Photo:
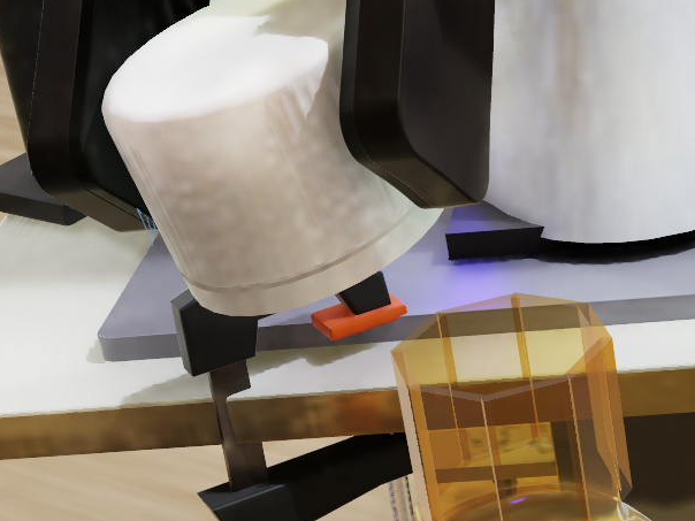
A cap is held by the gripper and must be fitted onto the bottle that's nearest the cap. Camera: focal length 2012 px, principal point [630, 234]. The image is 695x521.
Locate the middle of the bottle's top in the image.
[500, 344]
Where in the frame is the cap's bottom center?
[320, 229]
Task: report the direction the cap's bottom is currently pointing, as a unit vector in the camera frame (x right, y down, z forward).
[0.32, 0.80, 0.50]
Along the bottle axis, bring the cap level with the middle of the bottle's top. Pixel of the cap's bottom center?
[351, 386]
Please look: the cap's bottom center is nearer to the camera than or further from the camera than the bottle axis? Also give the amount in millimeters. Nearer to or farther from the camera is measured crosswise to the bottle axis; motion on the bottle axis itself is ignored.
Nearer, 3.6 mm
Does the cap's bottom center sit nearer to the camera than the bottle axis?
Yes
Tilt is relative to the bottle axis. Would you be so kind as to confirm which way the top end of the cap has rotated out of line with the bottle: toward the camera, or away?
Toward
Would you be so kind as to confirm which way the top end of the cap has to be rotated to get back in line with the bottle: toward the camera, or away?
Away
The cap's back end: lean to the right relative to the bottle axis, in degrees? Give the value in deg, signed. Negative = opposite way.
-13
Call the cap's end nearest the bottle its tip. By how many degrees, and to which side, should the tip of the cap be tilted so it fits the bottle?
13° to the left
